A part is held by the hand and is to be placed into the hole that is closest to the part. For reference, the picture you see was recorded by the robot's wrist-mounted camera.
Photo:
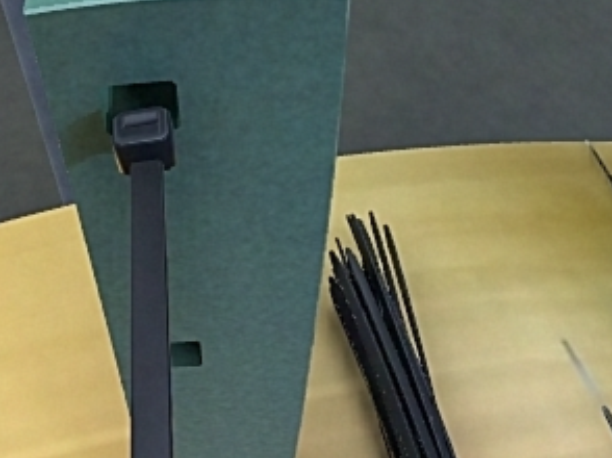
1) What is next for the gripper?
Turn the part 5° clockwise, as seen from its rear end. Then push it straight in.
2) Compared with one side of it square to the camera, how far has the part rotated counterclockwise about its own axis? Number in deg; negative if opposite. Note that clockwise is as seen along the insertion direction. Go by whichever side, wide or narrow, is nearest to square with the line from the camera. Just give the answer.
11
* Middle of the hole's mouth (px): [140, 108]
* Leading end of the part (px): [144, 123]
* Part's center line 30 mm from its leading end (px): [149, 395]
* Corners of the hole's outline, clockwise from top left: [97, 87], [175, 80], [181, 129], [106, 135]
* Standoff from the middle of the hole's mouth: 2.5 mm
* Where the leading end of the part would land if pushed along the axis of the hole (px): [144, 108]
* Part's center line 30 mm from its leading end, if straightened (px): [144, 392]
